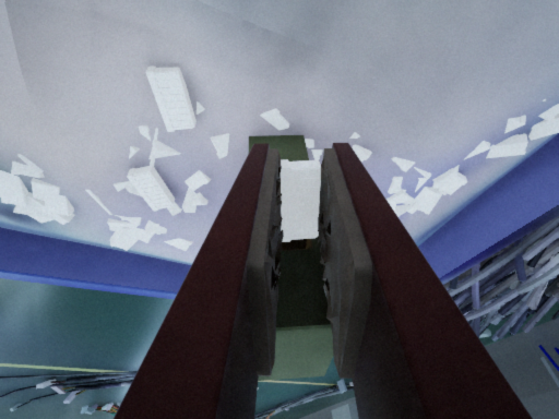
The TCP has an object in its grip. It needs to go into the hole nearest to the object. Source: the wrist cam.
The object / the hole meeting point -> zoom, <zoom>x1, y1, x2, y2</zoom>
<zoom>230, 140, 360, 270</zoom>
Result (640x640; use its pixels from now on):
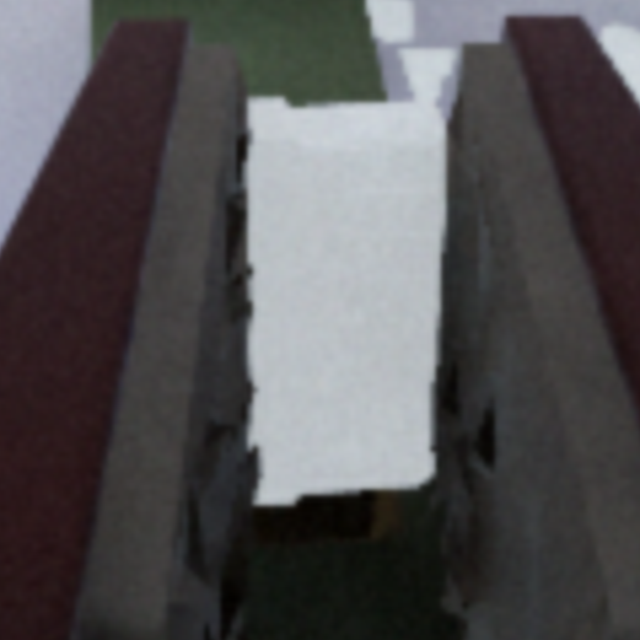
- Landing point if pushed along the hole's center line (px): (337, 487)
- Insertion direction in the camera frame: [-0.02, 0.69, 0.73]
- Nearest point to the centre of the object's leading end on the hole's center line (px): (293, 482)
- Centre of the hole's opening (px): (292, 496)
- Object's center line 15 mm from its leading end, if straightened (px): (360, 268)
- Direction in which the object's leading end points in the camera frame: [0.02, 0.85, 0.52]
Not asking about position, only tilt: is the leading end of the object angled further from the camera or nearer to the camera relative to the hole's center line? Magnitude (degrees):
Nearer, 15°
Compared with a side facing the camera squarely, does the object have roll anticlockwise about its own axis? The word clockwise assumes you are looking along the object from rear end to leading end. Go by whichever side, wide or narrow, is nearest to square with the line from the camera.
Yes
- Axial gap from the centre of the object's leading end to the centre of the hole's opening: 1.2 mm
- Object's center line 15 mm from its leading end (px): (342, 220)
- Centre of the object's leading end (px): (338, 473)
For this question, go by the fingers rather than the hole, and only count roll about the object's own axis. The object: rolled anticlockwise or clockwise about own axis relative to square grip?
Anticlockwise
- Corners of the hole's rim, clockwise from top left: (191, 456), (382, 448), (398, 537), (197, 546)
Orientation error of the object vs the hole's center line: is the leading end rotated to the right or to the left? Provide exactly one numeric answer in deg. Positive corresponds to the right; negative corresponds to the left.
4
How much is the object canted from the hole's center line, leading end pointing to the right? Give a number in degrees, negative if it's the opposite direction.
4
